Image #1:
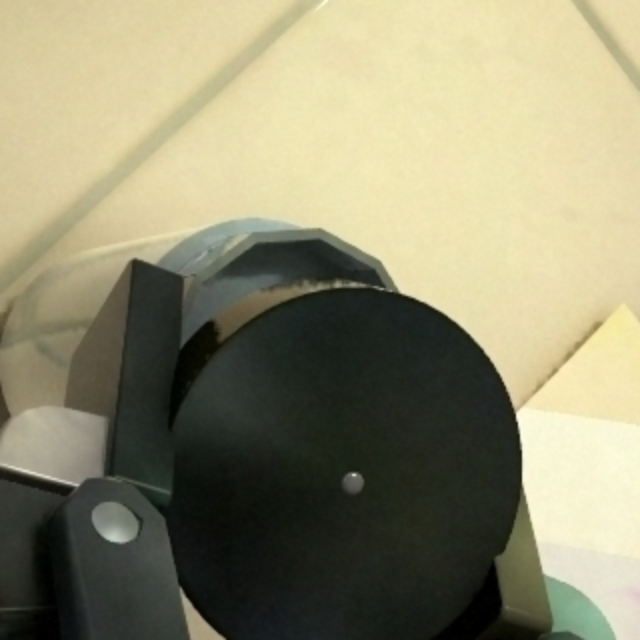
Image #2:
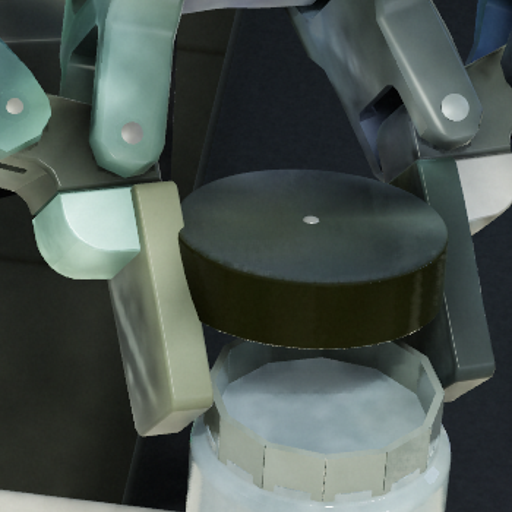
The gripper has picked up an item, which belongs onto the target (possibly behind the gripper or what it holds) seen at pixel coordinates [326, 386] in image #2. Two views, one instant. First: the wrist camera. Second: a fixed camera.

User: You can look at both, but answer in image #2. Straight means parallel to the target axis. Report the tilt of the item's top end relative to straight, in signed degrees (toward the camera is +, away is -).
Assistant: -10°

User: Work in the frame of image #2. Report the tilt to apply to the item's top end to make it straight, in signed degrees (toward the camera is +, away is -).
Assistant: +10°

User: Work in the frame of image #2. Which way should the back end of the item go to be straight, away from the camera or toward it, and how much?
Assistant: Toward the camera, 10 degrees.

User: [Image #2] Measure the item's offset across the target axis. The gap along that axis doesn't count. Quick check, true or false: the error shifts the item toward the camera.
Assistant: False

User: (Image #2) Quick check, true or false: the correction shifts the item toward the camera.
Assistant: True

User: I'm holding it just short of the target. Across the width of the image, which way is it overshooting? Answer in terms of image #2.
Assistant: To the left.

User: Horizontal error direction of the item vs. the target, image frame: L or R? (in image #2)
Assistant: L
